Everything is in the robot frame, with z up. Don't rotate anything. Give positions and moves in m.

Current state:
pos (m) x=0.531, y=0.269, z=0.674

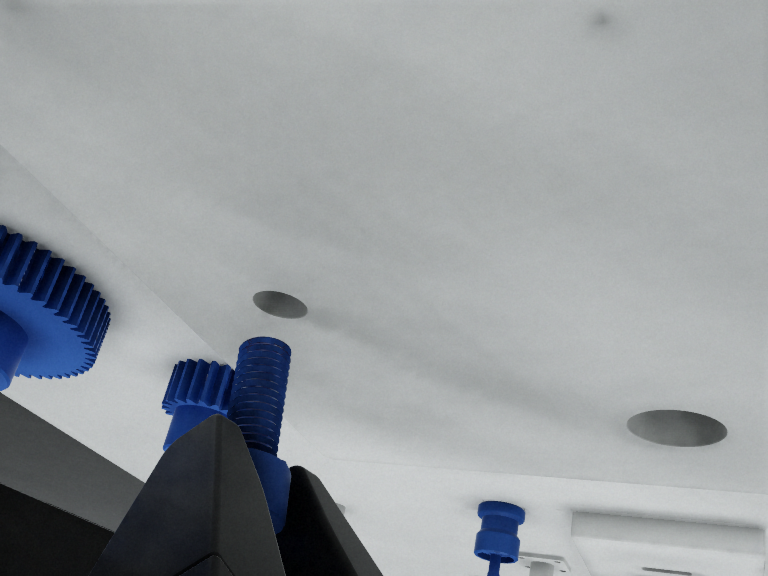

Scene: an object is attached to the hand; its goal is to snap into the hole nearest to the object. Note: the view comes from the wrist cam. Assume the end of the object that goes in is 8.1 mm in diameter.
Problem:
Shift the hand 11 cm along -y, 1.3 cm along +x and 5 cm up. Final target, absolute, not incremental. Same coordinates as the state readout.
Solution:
x=0.544, y=0.159, z=0.724
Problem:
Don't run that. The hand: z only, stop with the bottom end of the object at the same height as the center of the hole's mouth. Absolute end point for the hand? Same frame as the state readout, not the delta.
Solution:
x=0.531, y=0.269, z=0.664
